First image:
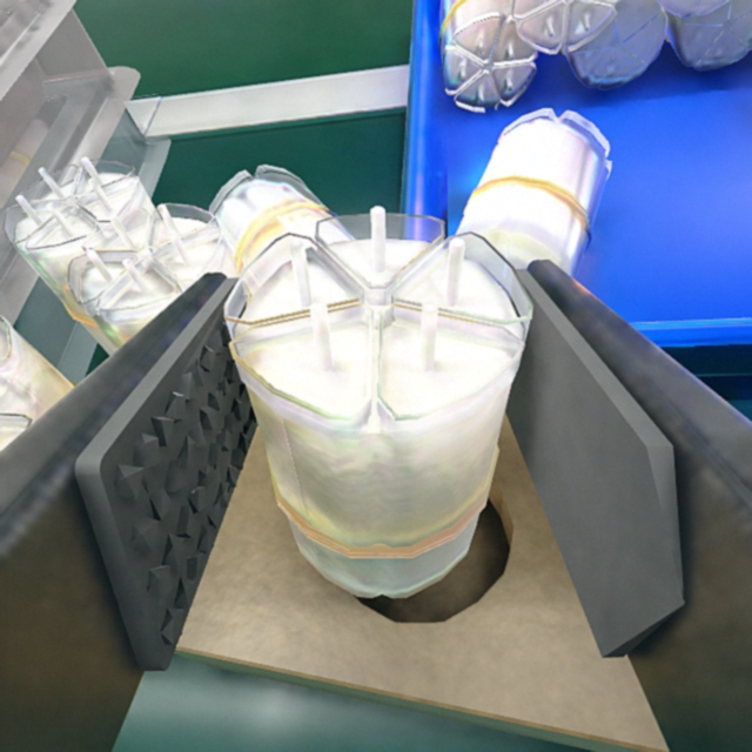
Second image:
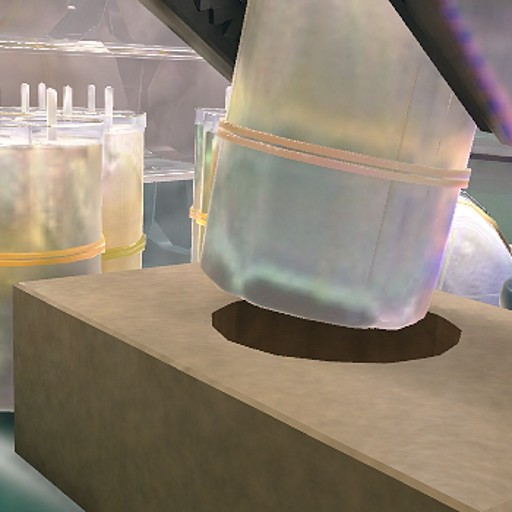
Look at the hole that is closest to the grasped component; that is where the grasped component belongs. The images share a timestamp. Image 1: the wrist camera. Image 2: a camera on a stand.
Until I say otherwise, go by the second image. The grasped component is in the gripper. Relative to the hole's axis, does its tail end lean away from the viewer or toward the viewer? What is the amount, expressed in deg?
1 degree away
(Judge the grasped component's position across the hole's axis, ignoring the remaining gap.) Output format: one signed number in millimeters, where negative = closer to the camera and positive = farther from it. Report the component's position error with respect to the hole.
5.6
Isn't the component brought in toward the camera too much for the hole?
No
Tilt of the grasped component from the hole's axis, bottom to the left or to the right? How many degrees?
9 degrees left
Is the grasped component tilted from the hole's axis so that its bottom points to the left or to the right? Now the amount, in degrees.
9 degrees left
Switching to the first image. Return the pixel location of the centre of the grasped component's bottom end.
(384, 509)
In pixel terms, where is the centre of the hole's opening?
(416, 523)
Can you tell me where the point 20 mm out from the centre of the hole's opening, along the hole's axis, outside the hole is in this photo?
(407, 485)
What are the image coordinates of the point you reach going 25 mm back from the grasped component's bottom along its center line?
(381, 443)
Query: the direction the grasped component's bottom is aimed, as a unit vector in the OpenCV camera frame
[0.03, 0.65, 0.76]
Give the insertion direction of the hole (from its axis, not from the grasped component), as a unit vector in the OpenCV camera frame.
[0.14, 0.56, 0.81]
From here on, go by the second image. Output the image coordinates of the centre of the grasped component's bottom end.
(311, 294)
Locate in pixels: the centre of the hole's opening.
(334, 324)
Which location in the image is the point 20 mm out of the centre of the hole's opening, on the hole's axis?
(342, 198)
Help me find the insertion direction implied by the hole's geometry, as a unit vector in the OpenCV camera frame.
[-0.04, 0.98, 0.21]
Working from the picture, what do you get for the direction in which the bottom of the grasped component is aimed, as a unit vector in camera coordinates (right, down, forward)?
[-0.20, 0.96, 0.20]
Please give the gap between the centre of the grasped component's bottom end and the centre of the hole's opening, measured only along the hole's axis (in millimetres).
3.3
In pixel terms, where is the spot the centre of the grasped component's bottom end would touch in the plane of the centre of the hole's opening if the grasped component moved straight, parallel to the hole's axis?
(310, 313)
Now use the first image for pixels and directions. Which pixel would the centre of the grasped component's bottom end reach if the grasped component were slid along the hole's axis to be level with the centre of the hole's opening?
(386, 515)
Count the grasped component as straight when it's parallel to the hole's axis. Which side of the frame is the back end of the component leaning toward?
Right
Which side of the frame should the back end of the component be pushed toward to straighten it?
Left
